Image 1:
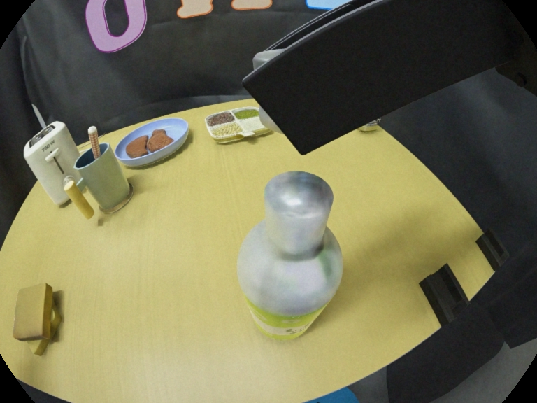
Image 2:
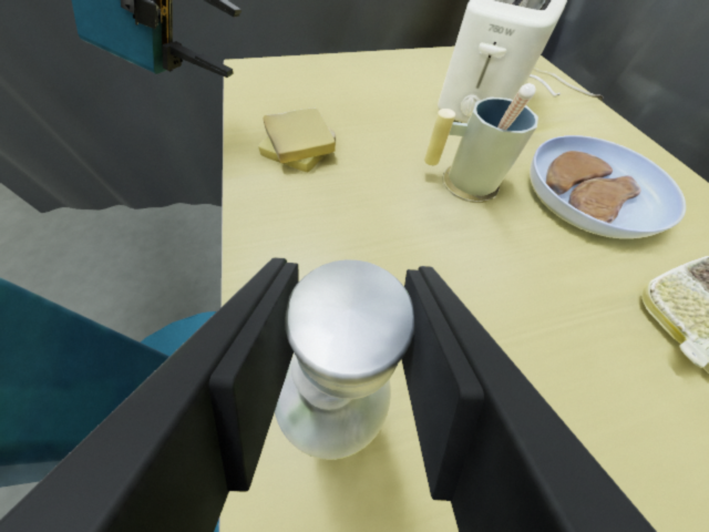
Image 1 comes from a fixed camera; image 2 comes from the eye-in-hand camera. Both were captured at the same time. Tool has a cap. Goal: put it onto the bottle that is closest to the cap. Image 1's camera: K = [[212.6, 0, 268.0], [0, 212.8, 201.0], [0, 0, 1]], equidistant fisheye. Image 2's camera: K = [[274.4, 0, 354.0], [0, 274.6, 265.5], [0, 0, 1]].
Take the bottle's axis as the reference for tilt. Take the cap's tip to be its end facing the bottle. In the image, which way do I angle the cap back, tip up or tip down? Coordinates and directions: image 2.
Tip up
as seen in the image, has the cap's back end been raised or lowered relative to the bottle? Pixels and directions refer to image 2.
it's been raised.
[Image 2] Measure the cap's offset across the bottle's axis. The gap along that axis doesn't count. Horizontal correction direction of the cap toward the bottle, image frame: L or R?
L
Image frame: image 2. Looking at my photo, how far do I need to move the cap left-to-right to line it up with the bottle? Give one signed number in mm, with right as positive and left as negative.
-7 mm
